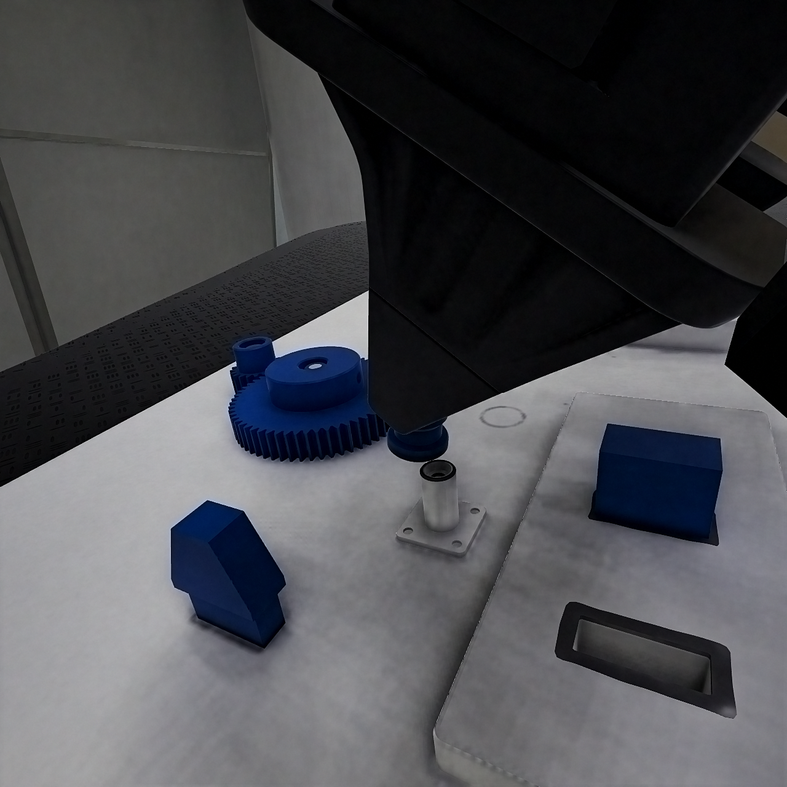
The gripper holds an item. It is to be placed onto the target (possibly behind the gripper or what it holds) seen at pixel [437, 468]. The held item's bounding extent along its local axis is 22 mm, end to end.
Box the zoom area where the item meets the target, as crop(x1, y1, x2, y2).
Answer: crop(340, 390, 480, 530)
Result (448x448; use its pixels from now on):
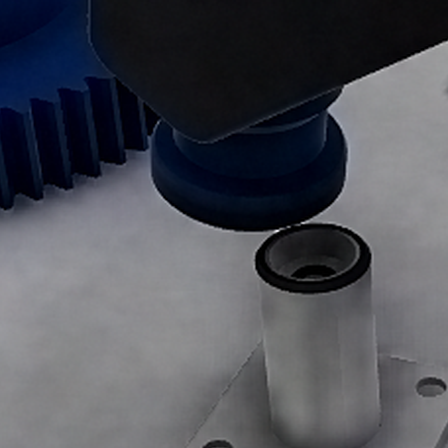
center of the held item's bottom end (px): [247, 173]
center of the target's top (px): [312, 252]
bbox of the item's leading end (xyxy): [150, 117, 345, 235]
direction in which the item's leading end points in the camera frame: [-0.01, 0.85, 0.52]
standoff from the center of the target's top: 2.7 mm
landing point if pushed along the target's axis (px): [250, 203]

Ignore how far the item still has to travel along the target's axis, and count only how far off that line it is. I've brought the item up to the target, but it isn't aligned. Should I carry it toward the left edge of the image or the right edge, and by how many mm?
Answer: The right edge, 4.2 mm

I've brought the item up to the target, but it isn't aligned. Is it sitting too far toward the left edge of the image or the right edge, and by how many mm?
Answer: The left edge, 4.2 mm

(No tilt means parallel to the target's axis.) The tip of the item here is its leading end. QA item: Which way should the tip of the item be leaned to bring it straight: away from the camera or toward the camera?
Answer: The tip should be leaned 6° toward the camera.

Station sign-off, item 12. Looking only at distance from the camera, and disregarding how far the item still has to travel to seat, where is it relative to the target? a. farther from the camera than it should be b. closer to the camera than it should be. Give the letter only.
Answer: a

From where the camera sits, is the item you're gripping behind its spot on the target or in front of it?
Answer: Behind
